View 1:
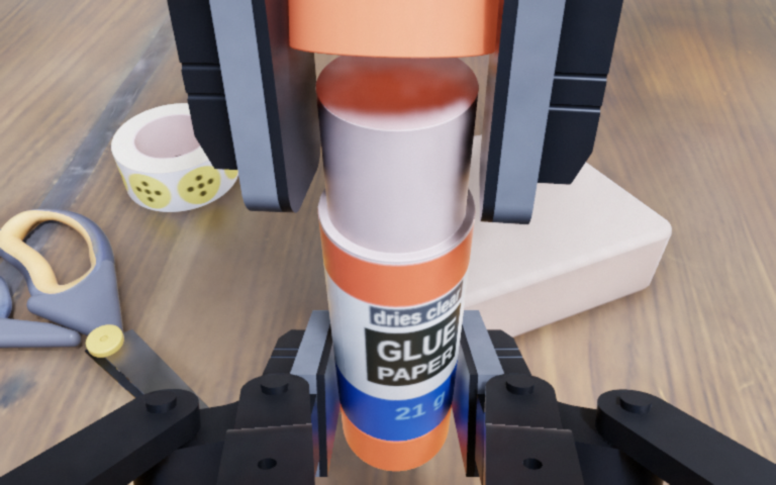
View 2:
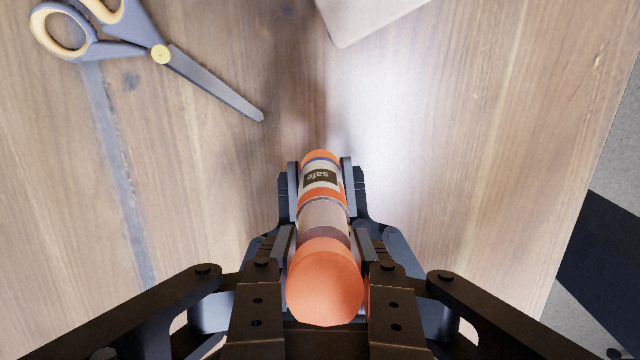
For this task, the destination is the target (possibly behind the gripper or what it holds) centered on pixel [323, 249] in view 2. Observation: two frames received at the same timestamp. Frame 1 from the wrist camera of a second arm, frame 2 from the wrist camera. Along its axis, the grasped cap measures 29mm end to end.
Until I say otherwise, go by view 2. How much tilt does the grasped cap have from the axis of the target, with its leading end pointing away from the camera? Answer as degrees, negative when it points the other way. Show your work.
Leading end at (323, 269)
20 mm back along its center line: (324, 283)
If it were straight, that would be at (324, 304)
The difference has a component of 17.6 px closer to the camera
At about 2.17 px/mm, that's 17.6 / 2.17 = 8.1 mm
Its tail end leans asin(8.1 / 20) = 24° that way, so its leading end points farther from the camera
So: +24
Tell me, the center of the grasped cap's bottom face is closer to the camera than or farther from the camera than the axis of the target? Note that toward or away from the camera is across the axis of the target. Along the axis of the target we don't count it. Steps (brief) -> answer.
View 2: leading end at (323, 269), target at (323, 249)
View 1: leading end at (392, 47), target at (397, 82)
Let g be the gap along the axis, d the offset away from view 2's camera, and s the offset to the right in view 2
s ≈ -0.5 mm
In view 2 it looks 8.2 mm out along the axis: 0.58 g + 0.82 d = 8.2
In view 1 it looks 4.5 mm out along the axis: 0.85 g - 0.52 d - 0.02 s = 4.5
Solving: g = 8.0 mm, d = 4.4 mm
So: farther
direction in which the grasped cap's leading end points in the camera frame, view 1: [-0.02, 0.93, 0.37]
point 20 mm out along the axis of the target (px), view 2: (324, 280)
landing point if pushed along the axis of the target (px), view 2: (322, 257)
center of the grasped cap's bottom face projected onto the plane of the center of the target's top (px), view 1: (392, 99)
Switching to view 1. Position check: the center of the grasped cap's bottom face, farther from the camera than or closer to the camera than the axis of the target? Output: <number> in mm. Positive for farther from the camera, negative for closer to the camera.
-4.4
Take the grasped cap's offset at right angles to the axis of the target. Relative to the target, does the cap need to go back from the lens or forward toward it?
Back from the lens, 4.4 mm.
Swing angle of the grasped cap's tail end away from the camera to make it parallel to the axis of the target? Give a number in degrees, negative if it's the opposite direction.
-24
